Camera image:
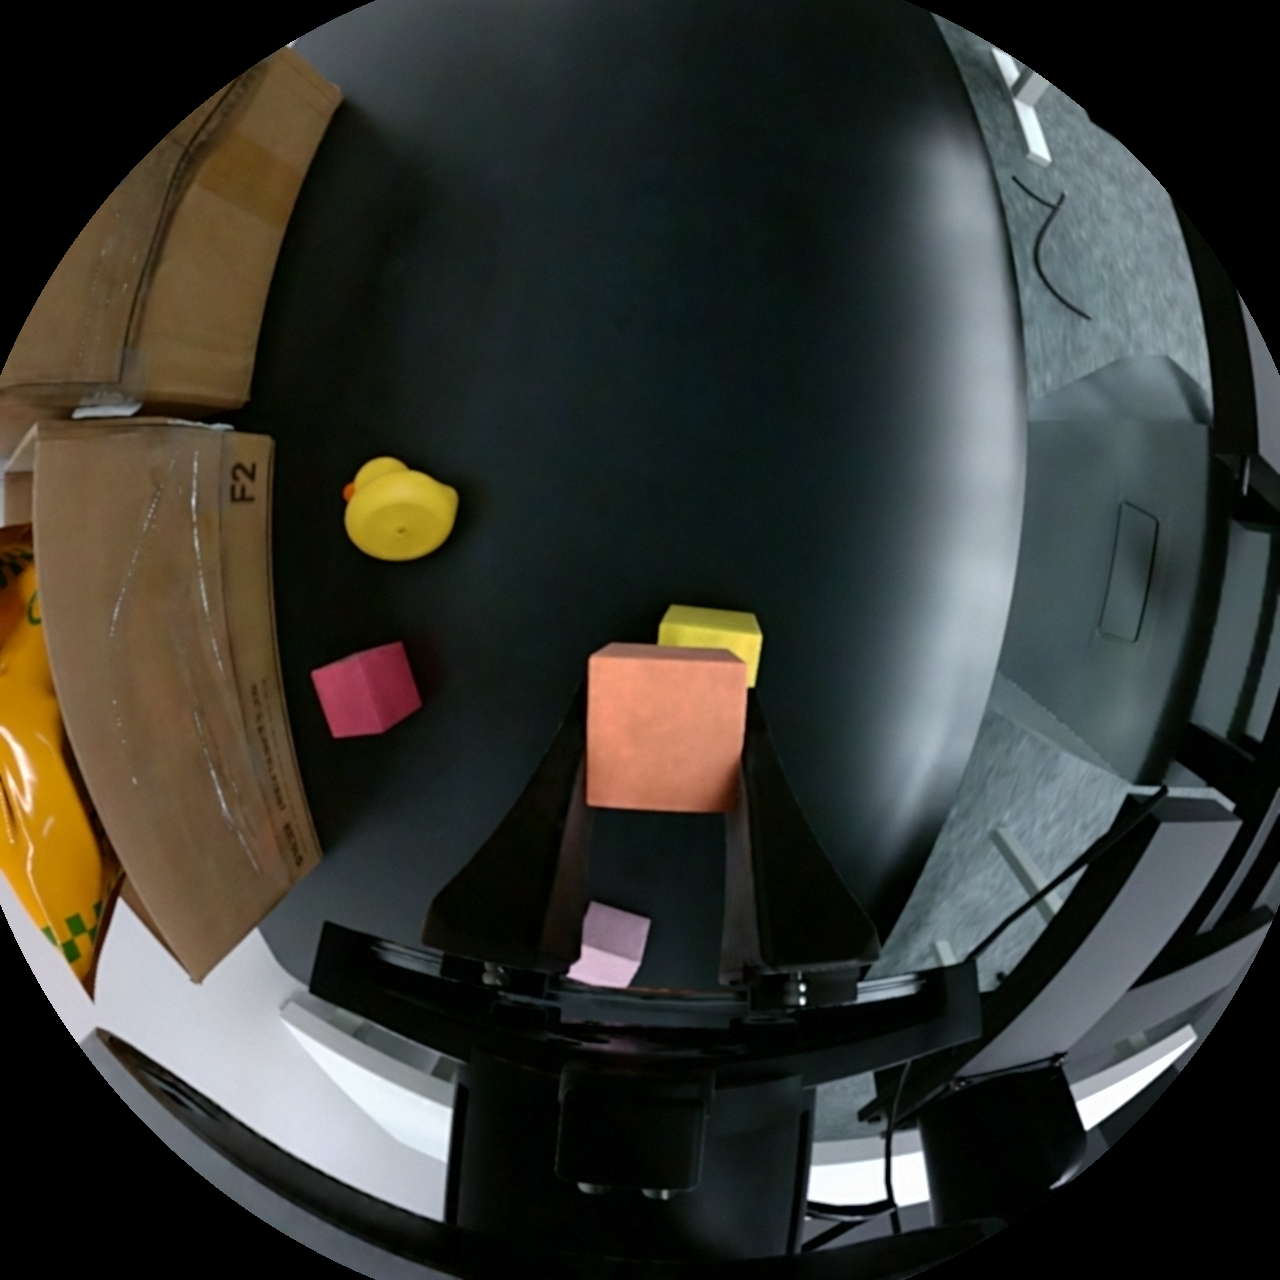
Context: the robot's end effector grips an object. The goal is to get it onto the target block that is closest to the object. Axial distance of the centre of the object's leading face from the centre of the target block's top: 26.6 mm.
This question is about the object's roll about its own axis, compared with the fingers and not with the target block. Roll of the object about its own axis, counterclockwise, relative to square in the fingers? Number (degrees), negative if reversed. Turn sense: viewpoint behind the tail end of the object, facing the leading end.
0
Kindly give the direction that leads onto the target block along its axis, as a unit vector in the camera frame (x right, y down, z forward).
[0.16, -0.25, 0.96]
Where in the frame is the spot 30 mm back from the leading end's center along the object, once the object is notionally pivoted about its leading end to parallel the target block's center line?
(652, 753)
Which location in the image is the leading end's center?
(666, 705)
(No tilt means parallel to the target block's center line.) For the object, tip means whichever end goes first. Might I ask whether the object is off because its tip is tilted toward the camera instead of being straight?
No
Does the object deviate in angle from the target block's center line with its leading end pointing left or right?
left
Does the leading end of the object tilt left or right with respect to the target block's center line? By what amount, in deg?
left, 4°
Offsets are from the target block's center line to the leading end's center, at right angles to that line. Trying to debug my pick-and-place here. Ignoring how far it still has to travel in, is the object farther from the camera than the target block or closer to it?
Farther
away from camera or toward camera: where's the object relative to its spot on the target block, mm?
away from camera, 1.8 mm
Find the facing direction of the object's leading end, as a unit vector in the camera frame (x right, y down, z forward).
[0.06, -0.08, 1.00]
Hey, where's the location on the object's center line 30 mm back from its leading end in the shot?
(665, 733)
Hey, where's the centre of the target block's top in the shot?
(704, 677)
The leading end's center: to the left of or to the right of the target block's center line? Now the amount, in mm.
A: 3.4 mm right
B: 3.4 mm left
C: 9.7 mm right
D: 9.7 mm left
D
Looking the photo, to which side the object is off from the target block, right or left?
Left
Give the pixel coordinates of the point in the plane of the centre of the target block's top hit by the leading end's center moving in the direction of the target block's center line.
(675, 676)
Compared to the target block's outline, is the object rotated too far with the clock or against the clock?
against
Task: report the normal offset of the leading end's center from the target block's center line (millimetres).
9.8 mm
